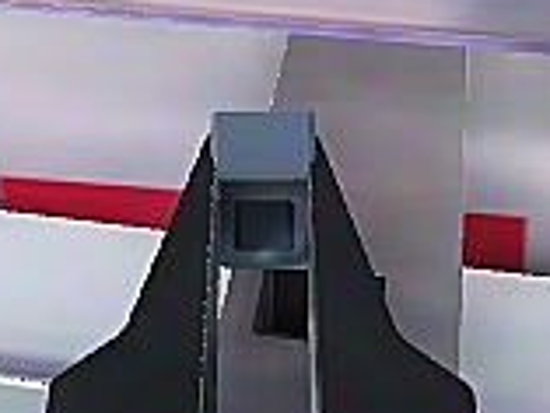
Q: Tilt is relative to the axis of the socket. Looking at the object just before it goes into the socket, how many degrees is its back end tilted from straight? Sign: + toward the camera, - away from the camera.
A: +18.6°
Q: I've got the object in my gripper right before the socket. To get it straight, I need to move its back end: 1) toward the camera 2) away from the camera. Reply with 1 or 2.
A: 2
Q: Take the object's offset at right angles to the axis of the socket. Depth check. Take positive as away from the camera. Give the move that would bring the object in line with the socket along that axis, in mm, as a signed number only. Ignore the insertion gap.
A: +1.0
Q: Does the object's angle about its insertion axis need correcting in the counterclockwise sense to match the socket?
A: No.
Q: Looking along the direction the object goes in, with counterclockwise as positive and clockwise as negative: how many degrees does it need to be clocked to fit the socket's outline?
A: -8.9°
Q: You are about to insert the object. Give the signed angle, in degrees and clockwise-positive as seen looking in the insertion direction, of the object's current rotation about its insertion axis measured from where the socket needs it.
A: -8.9°
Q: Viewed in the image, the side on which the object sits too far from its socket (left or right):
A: Left
